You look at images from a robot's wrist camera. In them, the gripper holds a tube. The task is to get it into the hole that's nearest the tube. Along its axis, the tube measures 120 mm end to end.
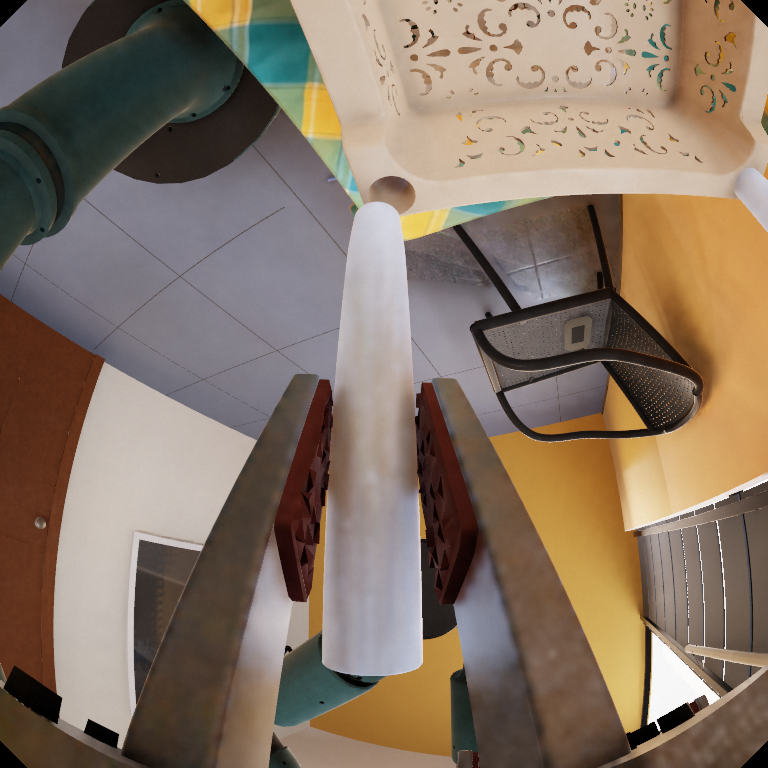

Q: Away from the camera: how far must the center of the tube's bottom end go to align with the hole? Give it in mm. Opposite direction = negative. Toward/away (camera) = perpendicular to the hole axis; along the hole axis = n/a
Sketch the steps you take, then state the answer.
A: Leading end at x=377, y=219, hole at x=391, y=196
Gap along the axis ≈ 8.0 mm
Pushed straight in, it lands at x=377, y=207
Its miss has a component of 10.9 px away from the camera
Scale that way ≈ 2.37 px/mm
Offset = 10.9 / 2.37 = 4.6 mm
=> -4.6
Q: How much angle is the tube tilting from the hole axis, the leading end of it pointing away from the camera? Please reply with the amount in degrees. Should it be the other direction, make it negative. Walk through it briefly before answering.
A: If it were straight, the tube would be seen about 35° from end-on
It's seen about 34° from end-on
Its tail end leans 35 - 34 = 1° toward the camera, so its leading end points away from the camera
=> 1
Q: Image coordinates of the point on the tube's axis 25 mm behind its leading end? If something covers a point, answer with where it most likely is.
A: x=376, y=269
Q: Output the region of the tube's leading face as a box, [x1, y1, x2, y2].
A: [354, 200, 400, 237]
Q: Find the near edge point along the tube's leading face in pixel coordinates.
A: x=376, y=200
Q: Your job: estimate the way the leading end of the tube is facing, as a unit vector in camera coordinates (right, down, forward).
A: [0.00, -0.87, 0.50]
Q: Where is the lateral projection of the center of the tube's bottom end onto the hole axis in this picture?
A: x=391, y=208
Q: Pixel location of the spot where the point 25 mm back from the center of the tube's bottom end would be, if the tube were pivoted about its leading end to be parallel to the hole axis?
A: x=376, y=270
